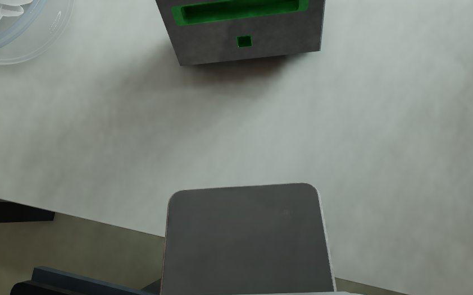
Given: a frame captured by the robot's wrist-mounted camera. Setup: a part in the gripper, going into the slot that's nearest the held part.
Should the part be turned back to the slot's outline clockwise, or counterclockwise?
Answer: counterclockwise
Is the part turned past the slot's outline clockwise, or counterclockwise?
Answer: clockwise
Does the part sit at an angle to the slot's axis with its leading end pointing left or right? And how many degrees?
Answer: 1 deg left
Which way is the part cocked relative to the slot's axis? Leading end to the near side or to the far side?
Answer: Far side
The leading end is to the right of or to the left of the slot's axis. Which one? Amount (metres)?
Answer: 0.0004 m left
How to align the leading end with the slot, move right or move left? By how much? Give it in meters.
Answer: 0.0004 m right
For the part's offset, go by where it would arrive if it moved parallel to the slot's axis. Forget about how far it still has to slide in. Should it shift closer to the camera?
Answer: Yes
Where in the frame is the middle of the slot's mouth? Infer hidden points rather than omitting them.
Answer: (239, 8)
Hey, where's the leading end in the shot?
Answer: (243, 189)
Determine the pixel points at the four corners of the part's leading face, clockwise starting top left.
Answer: (175, 188), (310, 180), (308, 191), (179, 198)
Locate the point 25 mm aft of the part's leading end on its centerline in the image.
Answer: (244, 229)
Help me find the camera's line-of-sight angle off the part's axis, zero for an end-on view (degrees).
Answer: 59
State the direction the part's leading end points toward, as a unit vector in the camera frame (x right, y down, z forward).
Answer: [-0.02, -0.84, 0.54]
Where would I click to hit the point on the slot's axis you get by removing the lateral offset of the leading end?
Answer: (243, 186)
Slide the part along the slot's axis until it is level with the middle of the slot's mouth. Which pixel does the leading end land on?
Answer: (239, 14)
